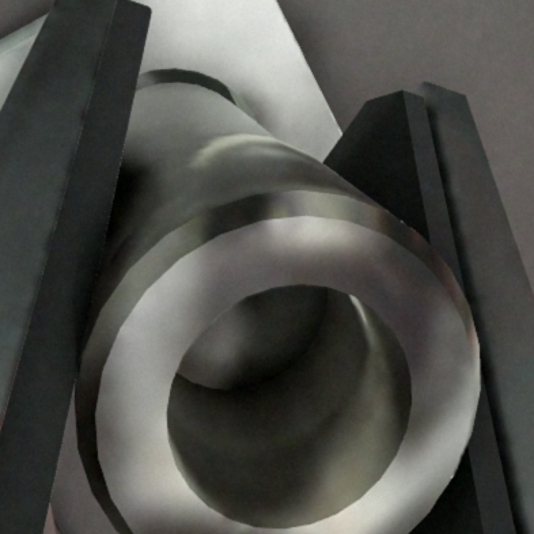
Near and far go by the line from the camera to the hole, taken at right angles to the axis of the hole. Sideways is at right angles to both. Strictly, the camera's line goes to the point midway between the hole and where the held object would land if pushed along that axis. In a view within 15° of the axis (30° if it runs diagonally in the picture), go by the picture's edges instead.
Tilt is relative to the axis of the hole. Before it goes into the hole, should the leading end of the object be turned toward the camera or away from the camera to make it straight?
toward

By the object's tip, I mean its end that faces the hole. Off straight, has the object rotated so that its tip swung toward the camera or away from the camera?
Away from the camera
